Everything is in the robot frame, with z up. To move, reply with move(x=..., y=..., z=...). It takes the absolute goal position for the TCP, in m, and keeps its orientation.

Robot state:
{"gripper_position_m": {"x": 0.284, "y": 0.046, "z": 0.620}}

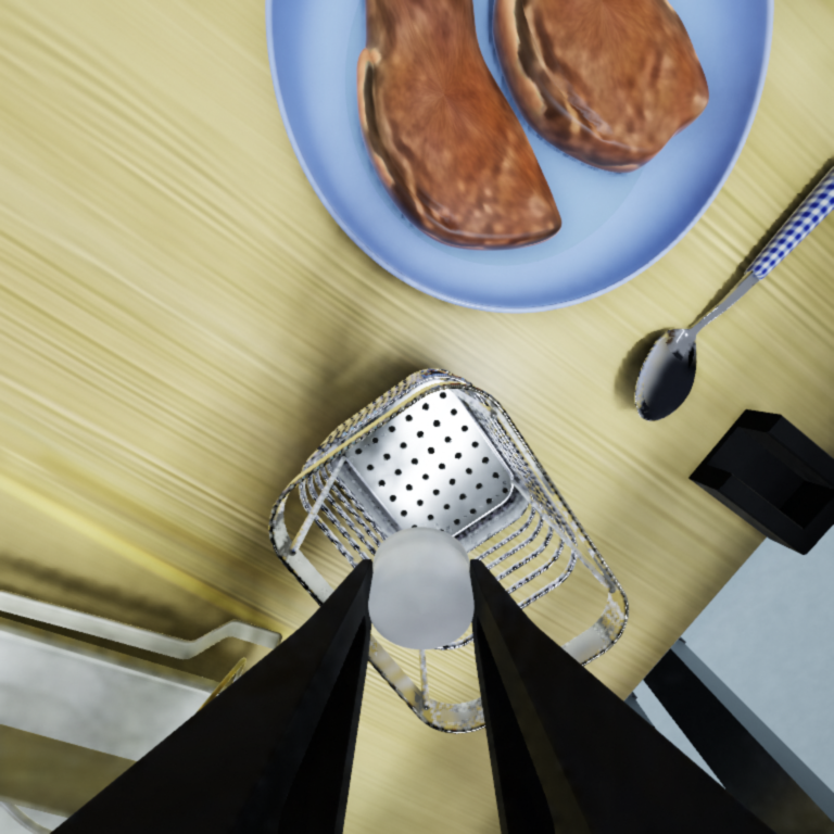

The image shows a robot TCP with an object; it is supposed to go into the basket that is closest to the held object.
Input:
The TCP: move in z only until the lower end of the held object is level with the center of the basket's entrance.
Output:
move(x=0.284, y=0.046, z=0.600)
